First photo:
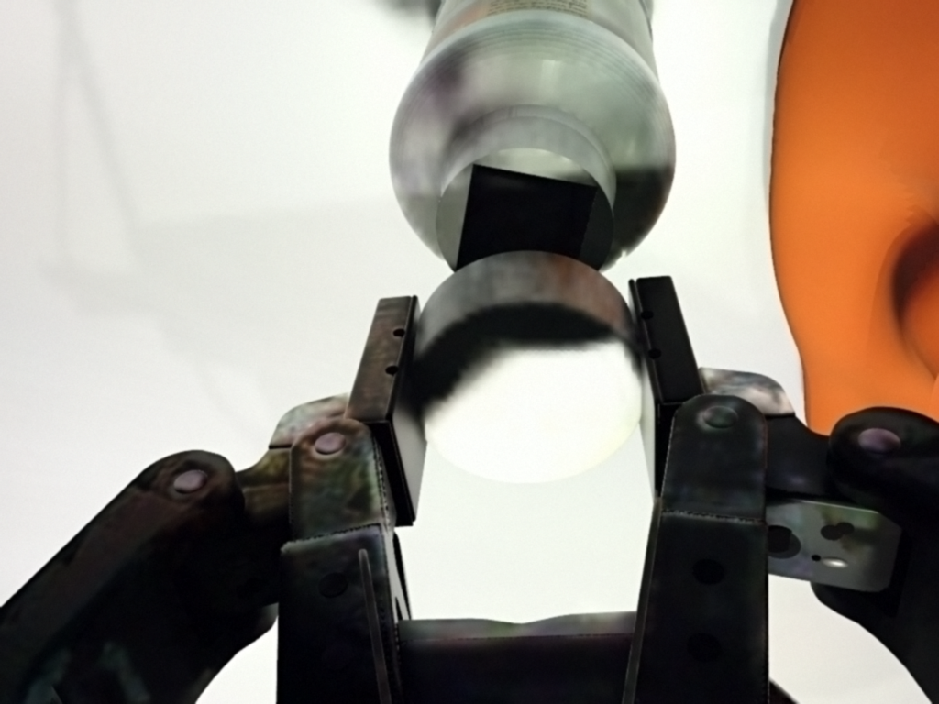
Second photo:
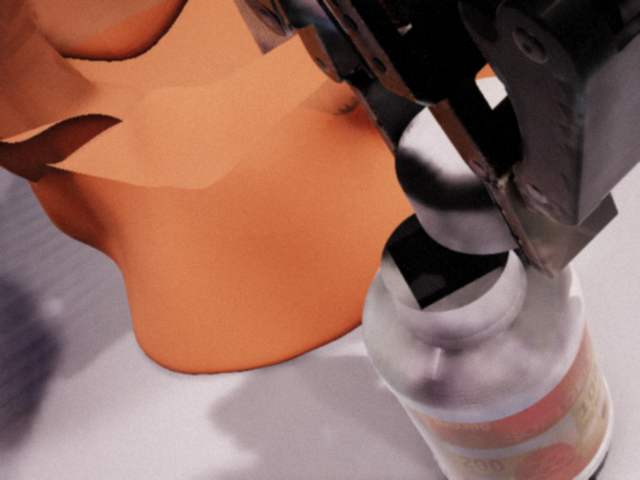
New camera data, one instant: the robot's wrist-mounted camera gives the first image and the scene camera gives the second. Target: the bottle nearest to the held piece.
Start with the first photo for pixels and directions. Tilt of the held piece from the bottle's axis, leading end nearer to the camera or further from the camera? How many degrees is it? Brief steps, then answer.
Leading end at (524, 345)
10 mm back along its center line: (526, 380)
If it were straight, that would be at (522, 381)
The difference has a component of 1.1 px nearer to the camera
At about 4.51 px/mm, that's 1.1 / 4.51 = 0.2 mm
Its tail end leans asin(0.2 / 10) = 1° that way, so its leading end points further from the camera
Answer: Further, 1 degree
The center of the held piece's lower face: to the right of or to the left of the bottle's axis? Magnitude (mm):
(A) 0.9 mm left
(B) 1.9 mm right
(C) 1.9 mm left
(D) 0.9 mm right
B
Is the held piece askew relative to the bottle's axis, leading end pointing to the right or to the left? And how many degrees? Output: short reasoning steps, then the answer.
Leading end at (524, 345)
10 mm back along its center line: (526, 380)
If it were straight, that would be at (522, 381)
The difference has a component of 4.0 px to the right
At about 5.91 px/mm, that's 4.0 / 5.91 = 0.7 mm
Its tail end leans asin(0.7 / 10) = 4° that way, so its leading end points to the left
Answer: Left, 4 degrees
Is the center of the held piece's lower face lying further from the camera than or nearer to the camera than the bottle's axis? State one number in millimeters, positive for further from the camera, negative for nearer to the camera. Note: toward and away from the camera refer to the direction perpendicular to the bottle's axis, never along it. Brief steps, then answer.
The first photo: leading end at (524, 345), bottle at (523, 231)
The second photo: leading end at (497, 184), bottle at (443, 254)
Let g be the gap along the axis, d the offset away from the first photo's camera, and s the offset to the right in the first photo
s ≈ 1.9 mm
In the first photo it looks 20.2 mm out along the axis: 0.5 g + 0.87 d - 0.01 s = 20.2
In the second photo it looks 17.7 mm across the axis (right is positive): 0.98 d - 0.22 s = 17.7
Solving: g = 8.3 mm, d = 18.5 mm
Answer: 18.5
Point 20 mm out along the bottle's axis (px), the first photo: (517, 296)
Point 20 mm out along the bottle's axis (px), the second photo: (420, 204)
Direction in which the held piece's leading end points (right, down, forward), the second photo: [0.39, 0.58, 0.71]
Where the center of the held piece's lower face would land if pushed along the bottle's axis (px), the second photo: (504, 205)
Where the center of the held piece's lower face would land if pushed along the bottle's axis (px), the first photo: (526, 319)
